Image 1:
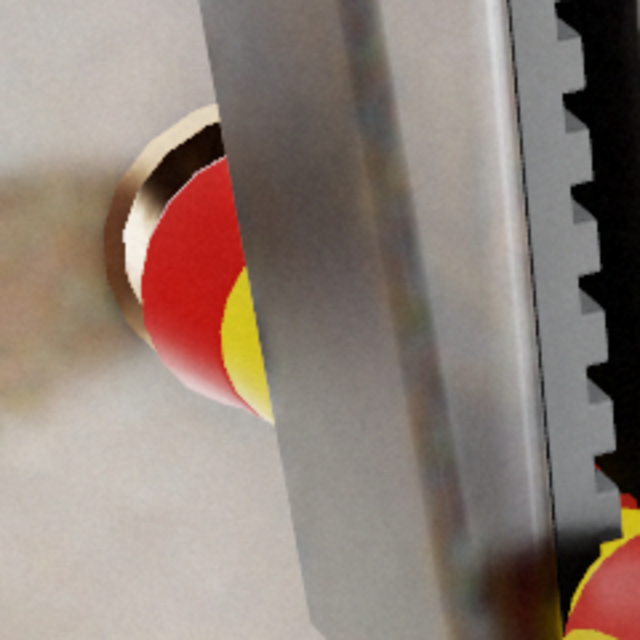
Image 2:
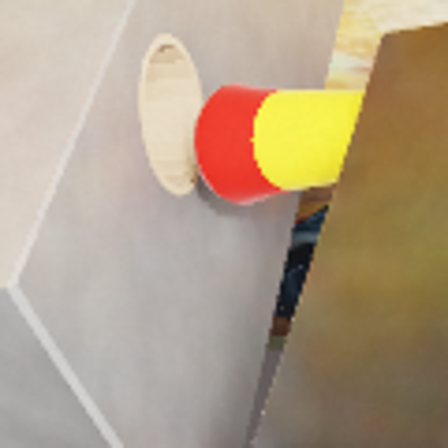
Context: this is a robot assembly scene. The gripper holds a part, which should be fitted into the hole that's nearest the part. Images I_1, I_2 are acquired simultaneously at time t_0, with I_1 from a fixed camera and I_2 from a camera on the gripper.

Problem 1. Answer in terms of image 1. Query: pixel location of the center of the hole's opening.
(291, 244)
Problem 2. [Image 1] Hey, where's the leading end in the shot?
(257, 261)
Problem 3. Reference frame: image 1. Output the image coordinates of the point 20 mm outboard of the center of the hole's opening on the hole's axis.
(307, 484)
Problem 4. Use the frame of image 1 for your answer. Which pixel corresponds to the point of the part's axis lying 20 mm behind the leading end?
(416, 401)
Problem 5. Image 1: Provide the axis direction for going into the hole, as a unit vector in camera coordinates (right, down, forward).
[0.05, -0.55, 0.83]
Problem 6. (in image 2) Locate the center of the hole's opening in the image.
(174, 114)
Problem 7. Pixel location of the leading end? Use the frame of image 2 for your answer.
(229, 144)
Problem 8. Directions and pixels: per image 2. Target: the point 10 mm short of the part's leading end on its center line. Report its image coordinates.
(295, 139)
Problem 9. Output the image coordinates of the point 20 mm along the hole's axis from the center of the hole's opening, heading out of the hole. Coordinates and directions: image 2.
(343, 98)
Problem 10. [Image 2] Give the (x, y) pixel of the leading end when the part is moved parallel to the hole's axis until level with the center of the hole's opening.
(176, 148)
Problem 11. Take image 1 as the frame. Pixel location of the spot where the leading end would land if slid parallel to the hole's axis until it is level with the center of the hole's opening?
(253, 187)
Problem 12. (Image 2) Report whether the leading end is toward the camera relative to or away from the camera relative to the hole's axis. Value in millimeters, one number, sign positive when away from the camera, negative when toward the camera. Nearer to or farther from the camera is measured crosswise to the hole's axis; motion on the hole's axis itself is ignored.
0
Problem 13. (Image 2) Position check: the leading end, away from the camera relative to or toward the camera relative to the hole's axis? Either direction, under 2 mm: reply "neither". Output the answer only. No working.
neither
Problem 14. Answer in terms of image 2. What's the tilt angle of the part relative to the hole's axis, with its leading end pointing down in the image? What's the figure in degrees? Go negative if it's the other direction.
-1
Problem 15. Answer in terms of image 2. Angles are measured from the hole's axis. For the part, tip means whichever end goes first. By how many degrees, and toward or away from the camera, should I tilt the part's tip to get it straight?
24 degrees, toward the camera.
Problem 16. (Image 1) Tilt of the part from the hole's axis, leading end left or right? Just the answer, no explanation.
Left
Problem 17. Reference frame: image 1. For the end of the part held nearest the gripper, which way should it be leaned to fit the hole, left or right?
left
